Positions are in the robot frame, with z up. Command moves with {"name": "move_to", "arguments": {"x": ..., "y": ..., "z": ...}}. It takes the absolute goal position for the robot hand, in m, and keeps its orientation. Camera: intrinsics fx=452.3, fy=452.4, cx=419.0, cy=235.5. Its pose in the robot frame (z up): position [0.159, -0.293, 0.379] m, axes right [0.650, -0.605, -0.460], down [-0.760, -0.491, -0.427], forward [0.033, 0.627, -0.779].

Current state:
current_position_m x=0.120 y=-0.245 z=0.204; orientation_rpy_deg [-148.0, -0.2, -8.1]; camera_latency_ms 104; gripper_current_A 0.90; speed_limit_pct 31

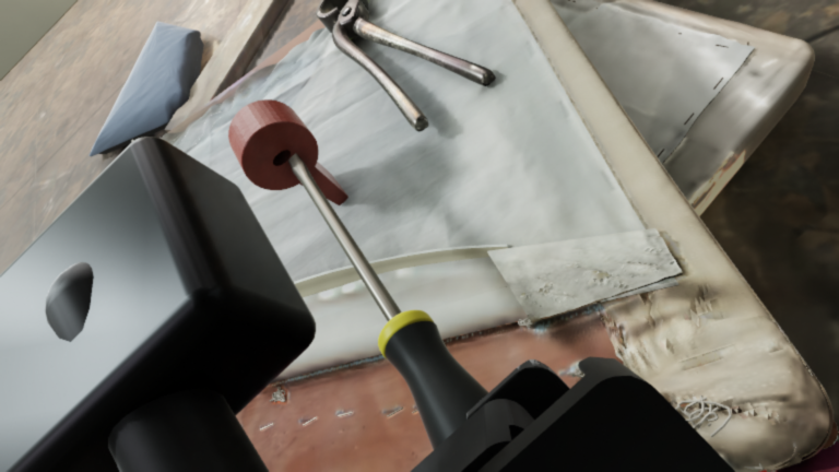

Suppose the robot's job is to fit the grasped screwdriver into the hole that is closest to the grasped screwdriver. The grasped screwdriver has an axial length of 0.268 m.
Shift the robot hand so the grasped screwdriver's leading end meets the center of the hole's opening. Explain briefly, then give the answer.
Now at x=0.120 y=-0.245 z=0.204
Move by x=-0.005 y=0.003 z=0.003
x: 0.120 - 0.005 = 0.115
y: -0.245 + 0.003 = -0.242
z: 0.204 + 0.003 = 0.207
Answer: {"name": "move_to", "arguments": {"x": 0.115, "y": -0.242, "z": 0.207}}
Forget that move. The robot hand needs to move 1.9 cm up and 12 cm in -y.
{"name": "move_to", "arguments": {"x": 0.120, "y": -0.365, "z": 0.223}}
